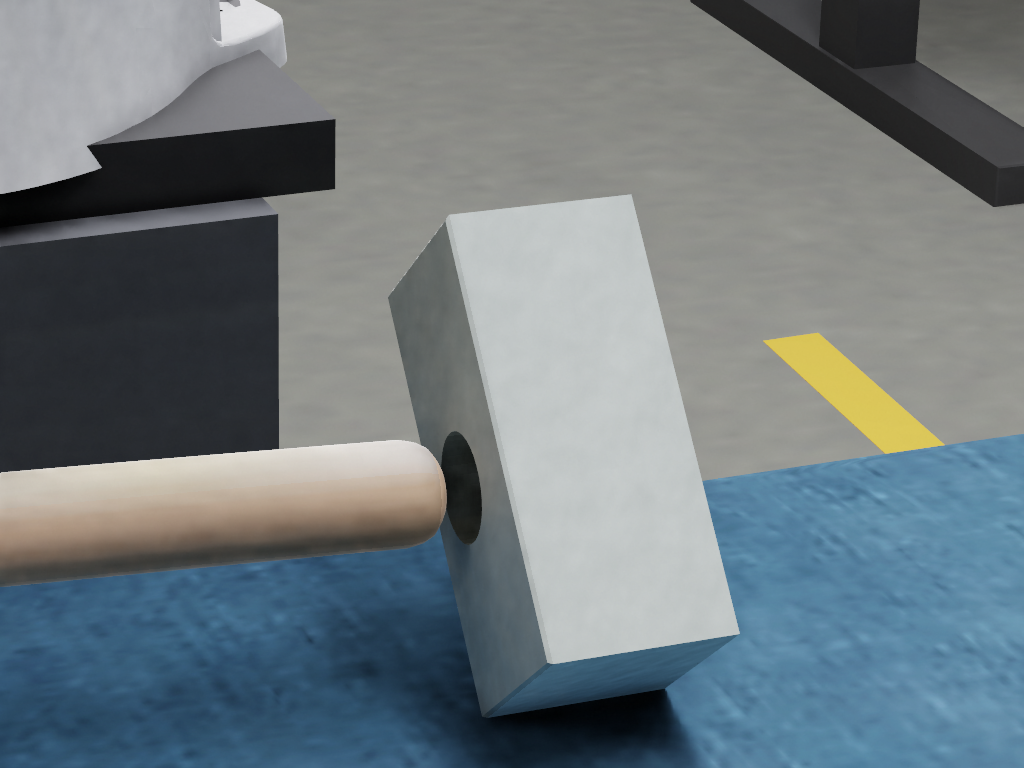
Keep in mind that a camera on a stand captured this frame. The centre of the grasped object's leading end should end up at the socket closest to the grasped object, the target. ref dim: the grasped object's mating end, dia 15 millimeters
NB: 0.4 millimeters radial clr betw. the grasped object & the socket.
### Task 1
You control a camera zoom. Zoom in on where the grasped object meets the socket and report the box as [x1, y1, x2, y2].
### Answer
[90, 220, 600, 730]
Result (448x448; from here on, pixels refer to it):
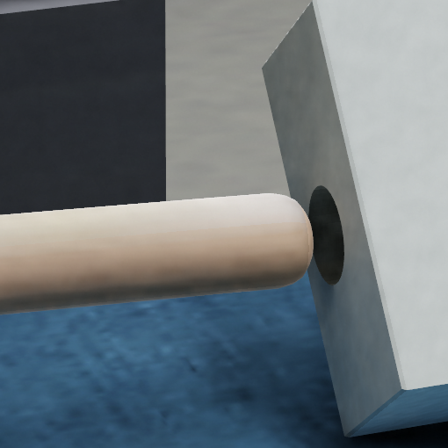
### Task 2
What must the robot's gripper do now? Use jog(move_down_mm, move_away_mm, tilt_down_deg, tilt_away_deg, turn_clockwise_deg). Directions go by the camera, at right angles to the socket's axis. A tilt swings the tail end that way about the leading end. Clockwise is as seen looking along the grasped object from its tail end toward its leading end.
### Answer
jog(0.0, 0.0, 3, 1, 0)
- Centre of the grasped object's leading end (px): [304, 238]
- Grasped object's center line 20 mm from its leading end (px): [181, 249]
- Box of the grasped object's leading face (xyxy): [291, 198, 318, 277]
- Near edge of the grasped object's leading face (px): [317, 236]
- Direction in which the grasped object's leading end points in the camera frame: [0.93, -0.08, 0.35]
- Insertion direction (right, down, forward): [0.93, -0.12, 0.34]
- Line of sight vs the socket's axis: 71.1 degrees
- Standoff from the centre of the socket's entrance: 3.5 mm
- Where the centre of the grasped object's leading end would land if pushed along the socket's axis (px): [326, 235]
